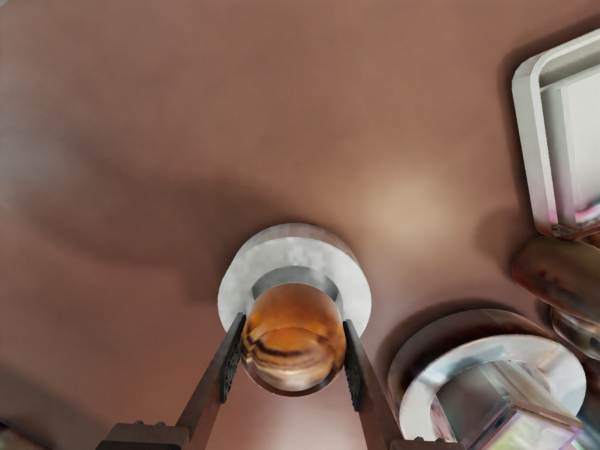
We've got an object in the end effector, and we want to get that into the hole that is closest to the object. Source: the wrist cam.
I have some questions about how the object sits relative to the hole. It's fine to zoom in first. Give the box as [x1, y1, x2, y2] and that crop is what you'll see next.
[210, 230, 380, 400]
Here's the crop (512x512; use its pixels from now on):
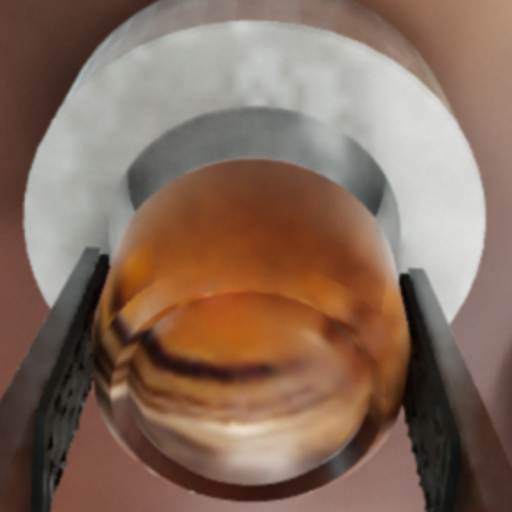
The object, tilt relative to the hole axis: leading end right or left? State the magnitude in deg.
right, 1°
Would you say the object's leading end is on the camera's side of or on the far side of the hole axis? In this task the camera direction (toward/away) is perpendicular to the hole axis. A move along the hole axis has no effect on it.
far side
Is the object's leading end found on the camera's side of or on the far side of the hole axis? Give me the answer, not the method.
far side
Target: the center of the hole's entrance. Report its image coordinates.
[254, 237]
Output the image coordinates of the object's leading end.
[254, 268]
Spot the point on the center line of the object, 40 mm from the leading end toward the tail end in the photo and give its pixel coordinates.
[247, 406]
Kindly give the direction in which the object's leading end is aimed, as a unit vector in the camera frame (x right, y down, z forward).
[0.01, -0.32, 0.95]
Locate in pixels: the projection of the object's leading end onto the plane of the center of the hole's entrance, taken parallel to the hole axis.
[254, 259]
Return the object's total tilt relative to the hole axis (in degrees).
1°
